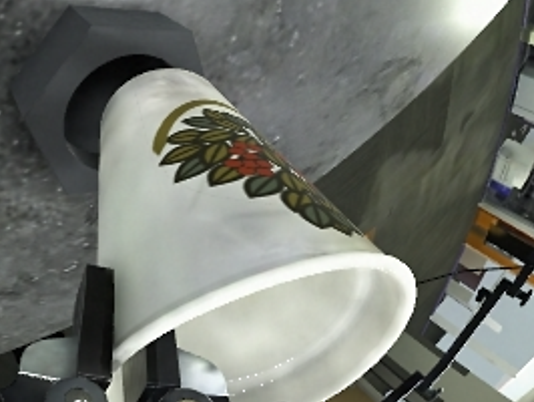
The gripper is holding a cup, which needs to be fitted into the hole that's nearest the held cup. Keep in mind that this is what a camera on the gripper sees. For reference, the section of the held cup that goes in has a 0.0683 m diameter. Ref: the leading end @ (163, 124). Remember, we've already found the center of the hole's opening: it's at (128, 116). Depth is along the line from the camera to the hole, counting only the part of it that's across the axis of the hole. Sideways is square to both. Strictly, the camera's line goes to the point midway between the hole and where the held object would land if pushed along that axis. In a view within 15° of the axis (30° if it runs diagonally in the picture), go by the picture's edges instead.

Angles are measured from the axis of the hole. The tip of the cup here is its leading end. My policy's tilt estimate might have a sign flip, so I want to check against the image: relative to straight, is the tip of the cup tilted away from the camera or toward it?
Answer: The tip is tilted away from the camera.

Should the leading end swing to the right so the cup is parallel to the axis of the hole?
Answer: No

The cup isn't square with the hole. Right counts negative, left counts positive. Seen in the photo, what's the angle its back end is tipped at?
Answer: 12.1°

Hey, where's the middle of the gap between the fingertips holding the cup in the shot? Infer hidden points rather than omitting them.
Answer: (118, 294)

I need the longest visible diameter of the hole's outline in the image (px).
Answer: 133

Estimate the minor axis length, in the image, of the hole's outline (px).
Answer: 106

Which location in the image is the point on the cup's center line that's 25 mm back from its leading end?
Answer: (173, 149)

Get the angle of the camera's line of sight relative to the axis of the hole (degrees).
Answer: 37.7

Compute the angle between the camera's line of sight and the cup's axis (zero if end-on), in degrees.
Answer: 31.0

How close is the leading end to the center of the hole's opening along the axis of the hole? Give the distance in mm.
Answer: 19.1 mm

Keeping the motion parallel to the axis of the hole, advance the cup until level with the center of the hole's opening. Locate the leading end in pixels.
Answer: (147, 108)
